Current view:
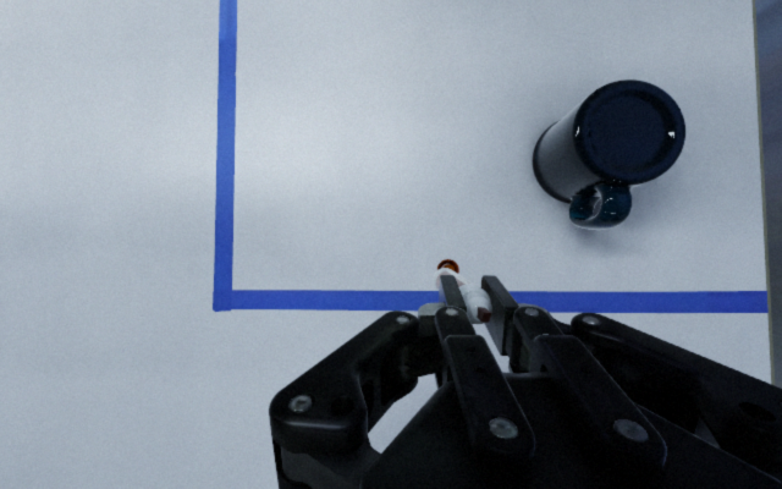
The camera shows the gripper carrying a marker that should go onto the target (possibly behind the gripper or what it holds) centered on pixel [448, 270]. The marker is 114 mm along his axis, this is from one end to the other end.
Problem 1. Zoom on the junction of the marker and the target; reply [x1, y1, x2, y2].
[390, 200, 520, 330]
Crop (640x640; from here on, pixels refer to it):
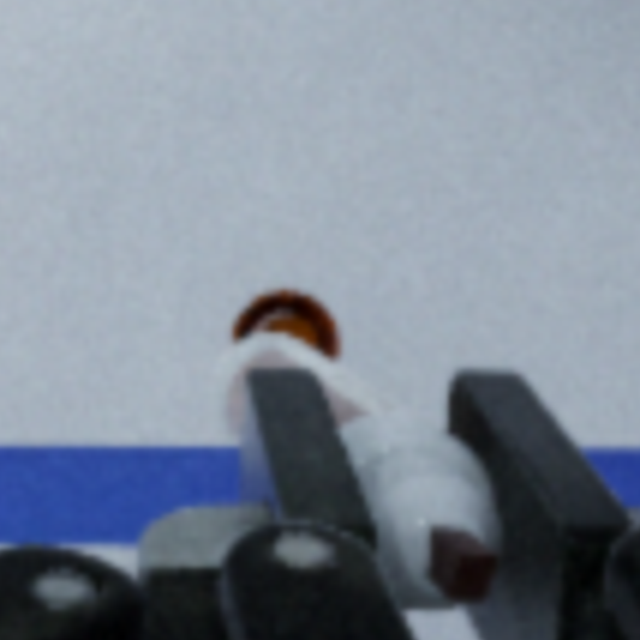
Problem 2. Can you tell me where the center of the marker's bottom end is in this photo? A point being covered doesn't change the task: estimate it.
(269, 391)
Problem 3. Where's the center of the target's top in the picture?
(289, 345)
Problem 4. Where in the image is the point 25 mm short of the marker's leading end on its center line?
(296, 416)
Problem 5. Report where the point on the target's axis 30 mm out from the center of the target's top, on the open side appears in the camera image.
(310, 354)
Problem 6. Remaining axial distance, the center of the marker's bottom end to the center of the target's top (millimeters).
Can't tell exactly when looking along the axis: about 19 to 47 mm. A look from the side would help.
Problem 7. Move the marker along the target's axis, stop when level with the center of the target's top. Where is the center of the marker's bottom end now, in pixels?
(253, 379)
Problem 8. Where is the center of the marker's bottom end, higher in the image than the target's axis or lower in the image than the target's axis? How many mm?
5.5 mm lower
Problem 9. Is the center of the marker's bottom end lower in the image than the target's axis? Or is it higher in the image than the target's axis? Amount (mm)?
5.5 mm lower
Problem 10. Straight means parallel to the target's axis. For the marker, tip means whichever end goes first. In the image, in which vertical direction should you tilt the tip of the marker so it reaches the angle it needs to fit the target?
Down
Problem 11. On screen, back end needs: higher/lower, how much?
Higher, 4°
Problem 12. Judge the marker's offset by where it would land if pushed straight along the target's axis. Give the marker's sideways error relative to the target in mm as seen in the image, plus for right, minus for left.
-6.0 mm
